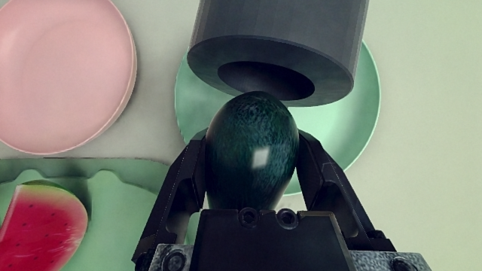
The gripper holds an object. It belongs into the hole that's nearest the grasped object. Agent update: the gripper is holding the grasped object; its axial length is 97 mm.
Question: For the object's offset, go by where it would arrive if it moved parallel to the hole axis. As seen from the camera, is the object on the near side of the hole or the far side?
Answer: far

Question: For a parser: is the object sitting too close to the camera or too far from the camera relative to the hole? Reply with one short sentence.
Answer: It is too far from the camera.

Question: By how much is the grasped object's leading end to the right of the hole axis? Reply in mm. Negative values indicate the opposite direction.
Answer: -0.4

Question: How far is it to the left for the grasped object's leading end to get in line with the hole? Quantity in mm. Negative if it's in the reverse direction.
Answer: -0.4

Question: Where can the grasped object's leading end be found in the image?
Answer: (262, 92)

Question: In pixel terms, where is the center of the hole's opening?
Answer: (264, 85)

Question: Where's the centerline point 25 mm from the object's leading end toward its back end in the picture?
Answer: (254, 130)

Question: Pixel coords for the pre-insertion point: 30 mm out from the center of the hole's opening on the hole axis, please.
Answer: (254, 133)

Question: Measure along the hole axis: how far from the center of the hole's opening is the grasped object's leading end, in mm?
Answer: 2.9 mm

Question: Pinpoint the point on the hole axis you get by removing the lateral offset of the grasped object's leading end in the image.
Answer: (263, 89)
